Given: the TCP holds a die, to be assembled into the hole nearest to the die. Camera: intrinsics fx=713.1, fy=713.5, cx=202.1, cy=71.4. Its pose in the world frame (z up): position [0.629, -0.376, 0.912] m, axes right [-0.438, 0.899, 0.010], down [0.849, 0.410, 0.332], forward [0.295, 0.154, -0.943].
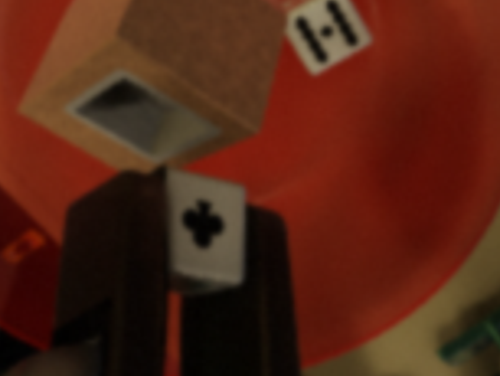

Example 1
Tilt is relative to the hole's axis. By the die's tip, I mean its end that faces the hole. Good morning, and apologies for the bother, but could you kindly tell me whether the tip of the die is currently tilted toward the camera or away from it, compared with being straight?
Toward
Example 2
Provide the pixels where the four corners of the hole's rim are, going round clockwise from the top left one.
[73, 110], [126, 75], [210, 130], [151, 158]
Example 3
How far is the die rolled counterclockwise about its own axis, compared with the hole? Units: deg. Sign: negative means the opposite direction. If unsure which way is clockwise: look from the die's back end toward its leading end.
6
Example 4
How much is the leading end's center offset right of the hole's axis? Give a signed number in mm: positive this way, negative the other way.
10.0
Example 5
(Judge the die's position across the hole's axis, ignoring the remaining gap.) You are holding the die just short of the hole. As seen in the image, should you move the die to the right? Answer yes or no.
No
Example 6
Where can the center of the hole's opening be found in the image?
[140, 120]
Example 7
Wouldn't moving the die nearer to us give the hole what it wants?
Yes
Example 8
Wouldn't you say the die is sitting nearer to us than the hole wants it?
No
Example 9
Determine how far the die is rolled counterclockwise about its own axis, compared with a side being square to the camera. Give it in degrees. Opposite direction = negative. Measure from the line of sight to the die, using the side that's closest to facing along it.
-27
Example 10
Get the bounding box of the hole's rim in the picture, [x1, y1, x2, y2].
[73, 75, 210, 158]
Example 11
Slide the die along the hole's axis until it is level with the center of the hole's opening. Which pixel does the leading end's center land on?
[193, 145]
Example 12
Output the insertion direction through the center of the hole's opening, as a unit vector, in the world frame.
[-0.60, 0.00, -0.80]
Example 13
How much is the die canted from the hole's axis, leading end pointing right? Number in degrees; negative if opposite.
-12
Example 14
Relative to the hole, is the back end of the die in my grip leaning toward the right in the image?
Yes
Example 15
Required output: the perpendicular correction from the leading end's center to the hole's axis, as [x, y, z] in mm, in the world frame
[-0.5, -10.2, 0.4]
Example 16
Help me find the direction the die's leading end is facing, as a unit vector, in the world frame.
[-0.65, -0.23, -0.72]
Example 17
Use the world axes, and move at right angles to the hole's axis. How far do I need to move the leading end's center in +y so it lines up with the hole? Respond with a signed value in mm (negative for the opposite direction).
-10.2
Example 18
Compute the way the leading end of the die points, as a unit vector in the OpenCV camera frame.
[0.07, -0.89, 0.45]
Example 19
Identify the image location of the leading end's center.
[181, 184]
